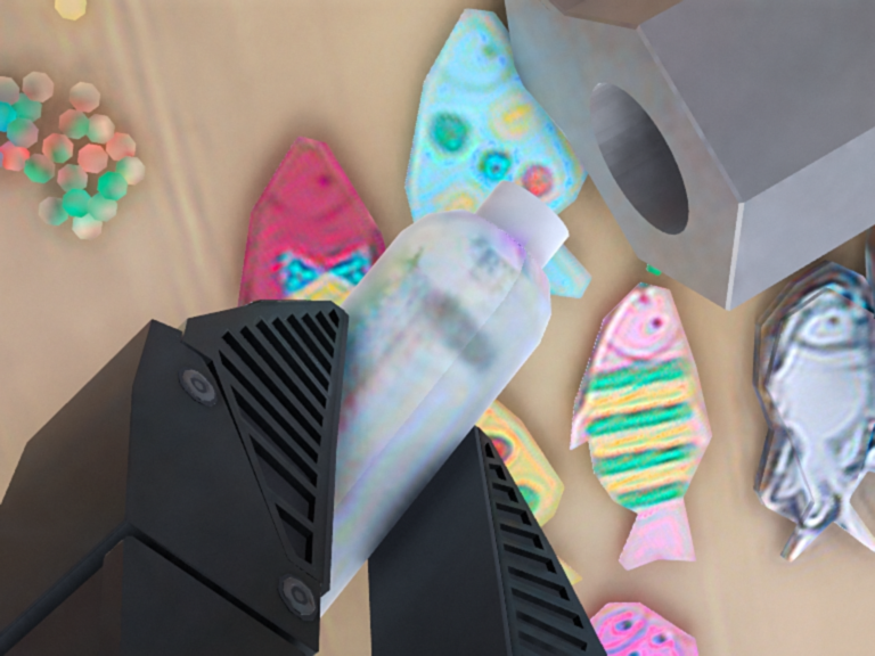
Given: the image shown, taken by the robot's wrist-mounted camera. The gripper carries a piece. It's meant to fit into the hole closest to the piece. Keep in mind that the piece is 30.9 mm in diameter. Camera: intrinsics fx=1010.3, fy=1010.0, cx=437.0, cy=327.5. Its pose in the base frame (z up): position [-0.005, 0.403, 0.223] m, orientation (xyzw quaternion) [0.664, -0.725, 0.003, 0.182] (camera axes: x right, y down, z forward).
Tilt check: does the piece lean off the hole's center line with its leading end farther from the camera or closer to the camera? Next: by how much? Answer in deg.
0°

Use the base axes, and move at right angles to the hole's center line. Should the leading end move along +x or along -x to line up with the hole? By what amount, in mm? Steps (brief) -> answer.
Move down in the image ≈ 1.5 mm, along [-0.88, -0.38, 0.29]
Move farther from the camera ≈ 9.2 mm, along [-0.27, -0.12, -0.96]
x: 1.5 × -0.88 + 9.2 × -0.27 = -3.8 mm
=> 3.8 mm -x

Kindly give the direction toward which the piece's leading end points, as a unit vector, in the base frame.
[0.69, -0.72, -0.11]

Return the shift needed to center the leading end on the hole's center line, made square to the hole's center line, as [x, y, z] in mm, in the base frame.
[-3.8, -1.7, -8.4]

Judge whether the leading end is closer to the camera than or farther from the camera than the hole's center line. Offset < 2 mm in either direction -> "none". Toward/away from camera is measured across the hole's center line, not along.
closer

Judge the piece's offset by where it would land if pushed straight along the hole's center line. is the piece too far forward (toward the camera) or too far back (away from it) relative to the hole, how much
too far forward, 9.2 mm

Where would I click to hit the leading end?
(533, 209)

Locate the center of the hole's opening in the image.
(637, 160)

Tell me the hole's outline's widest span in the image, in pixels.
170

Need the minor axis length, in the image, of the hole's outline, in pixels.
63

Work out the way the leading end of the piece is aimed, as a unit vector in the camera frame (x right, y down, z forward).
[0.63, -0.77, 0.10]

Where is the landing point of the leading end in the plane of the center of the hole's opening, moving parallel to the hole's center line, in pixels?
(650, 143)

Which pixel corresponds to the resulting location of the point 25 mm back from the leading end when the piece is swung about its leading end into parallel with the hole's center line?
(411, 278)
